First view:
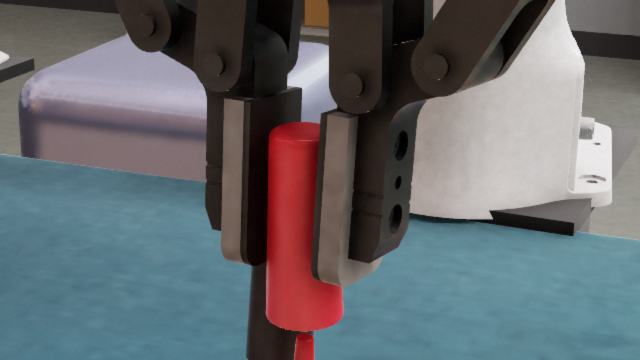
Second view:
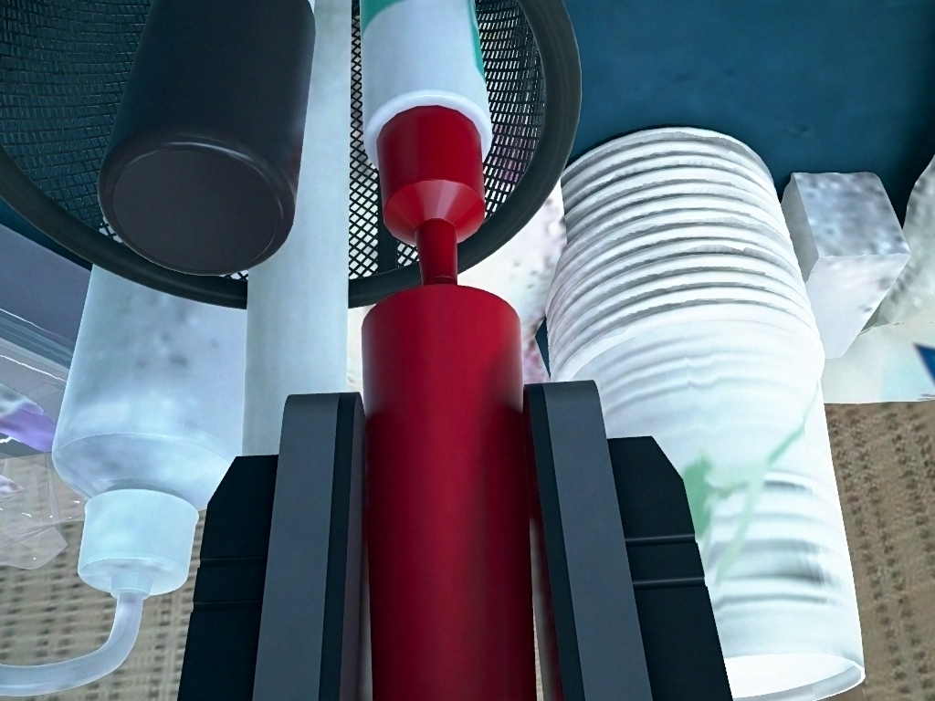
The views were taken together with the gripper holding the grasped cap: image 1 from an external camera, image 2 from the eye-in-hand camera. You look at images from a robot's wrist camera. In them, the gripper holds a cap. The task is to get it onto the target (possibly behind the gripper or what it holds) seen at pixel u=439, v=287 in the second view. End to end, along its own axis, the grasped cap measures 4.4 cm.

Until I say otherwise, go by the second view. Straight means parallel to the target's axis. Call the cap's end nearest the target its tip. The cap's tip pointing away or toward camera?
toward
